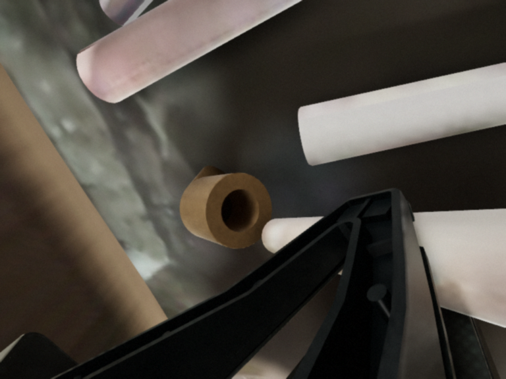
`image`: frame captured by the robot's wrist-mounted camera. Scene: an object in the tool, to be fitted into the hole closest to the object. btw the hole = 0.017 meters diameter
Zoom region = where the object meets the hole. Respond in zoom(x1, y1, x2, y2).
zoom(160, 130, 290, 260)
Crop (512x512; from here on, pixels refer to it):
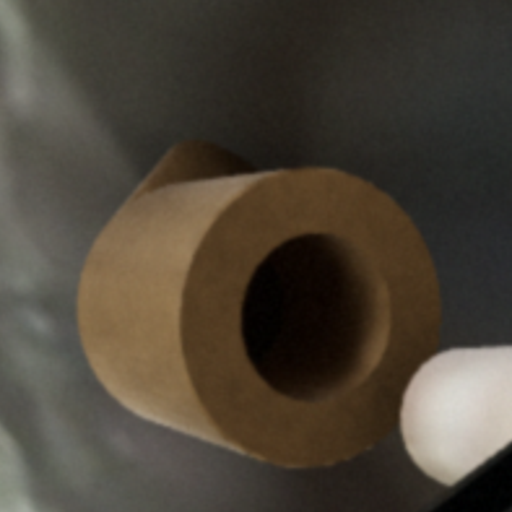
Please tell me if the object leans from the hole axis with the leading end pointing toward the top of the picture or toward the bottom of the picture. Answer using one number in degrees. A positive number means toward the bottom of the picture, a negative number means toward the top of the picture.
3
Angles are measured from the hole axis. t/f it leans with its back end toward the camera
true
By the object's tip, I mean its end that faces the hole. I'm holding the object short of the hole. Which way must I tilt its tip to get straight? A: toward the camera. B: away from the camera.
A
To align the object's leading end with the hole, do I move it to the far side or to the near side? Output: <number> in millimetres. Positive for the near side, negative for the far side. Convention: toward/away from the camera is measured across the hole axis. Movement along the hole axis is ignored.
12
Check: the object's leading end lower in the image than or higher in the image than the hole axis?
lower
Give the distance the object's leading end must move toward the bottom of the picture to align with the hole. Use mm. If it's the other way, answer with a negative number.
-7
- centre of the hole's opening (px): (318, 317)
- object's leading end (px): (458, 416)
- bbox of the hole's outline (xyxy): [241, 233, 390, 402]
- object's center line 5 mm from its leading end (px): (484, 419)
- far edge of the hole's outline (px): (390, 330)
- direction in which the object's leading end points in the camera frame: [-0.41, 0.08, 0.91]
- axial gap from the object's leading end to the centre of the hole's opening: 10 mm
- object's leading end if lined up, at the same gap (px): (368, 322)
